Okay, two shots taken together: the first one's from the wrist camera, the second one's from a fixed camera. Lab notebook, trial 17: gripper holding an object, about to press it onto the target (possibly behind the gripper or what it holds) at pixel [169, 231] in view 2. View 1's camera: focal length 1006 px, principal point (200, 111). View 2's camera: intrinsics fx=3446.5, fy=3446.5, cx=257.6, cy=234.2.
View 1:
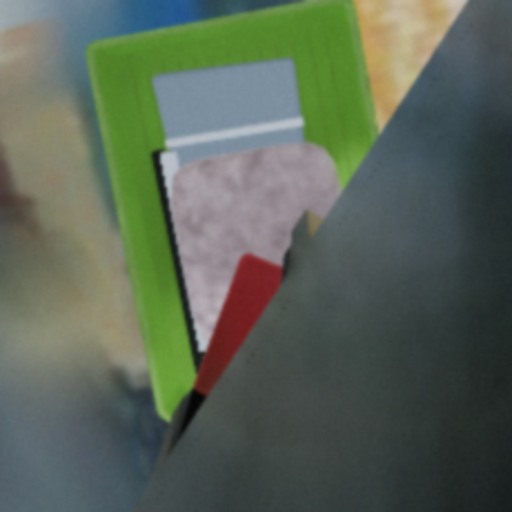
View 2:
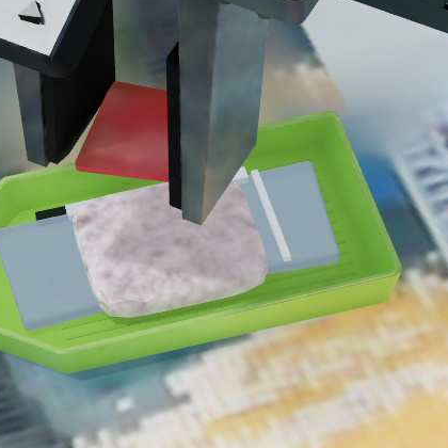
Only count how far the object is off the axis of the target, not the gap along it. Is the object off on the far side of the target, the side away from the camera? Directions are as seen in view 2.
No
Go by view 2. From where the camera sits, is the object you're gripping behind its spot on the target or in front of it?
In front
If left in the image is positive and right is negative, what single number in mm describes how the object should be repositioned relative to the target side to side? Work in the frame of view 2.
-3.0 mm
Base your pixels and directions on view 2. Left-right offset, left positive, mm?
3.0 mm
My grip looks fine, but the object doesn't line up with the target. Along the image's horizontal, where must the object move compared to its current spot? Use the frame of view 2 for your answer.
To the right of it.
